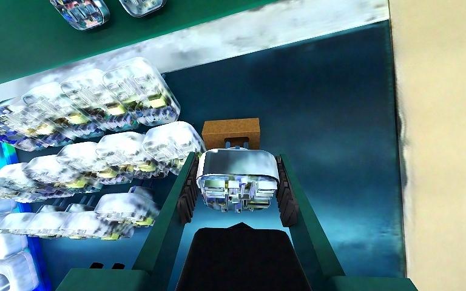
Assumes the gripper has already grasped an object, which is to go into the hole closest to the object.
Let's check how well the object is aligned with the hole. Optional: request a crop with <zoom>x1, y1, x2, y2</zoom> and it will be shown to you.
<zoom>160, 100, 270, 210</zoom>
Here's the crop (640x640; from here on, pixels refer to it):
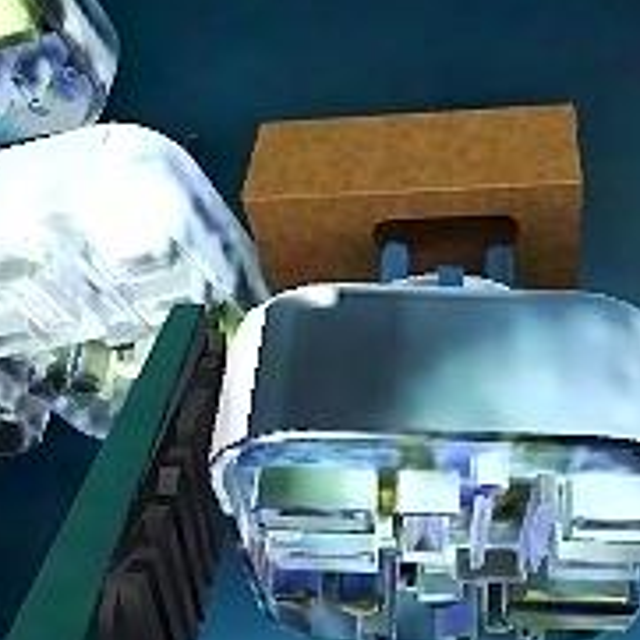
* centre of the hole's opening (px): (446,233)
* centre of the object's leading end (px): (447,246)
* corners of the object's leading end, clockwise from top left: (385,237), (510,241), (508,255), (386,252)
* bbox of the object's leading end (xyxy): [385, 237, 510, 255]
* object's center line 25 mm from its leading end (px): (446,363)
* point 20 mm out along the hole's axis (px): (443,316)
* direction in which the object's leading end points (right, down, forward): [0.02, -0.79, 0.61]
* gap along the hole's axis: 0.1 cm
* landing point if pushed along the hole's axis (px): (447,242)

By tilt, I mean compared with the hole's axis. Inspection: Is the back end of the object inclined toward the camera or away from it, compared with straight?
The back end is inclined 7° away from the camera.

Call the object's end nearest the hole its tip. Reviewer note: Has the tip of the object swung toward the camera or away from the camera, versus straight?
The tip has swung 7° toward the camera.

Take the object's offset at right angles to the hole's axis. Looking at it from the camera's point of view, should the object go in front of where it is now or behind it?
front

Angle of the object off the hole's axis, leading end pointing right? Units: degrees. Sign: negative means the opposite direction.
-1

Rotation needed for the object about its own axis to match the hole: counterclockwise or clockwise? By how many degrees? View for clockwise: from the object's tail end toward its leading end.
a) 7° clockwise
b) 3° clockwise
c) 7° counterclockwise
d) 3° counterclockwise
c
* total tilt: 7°
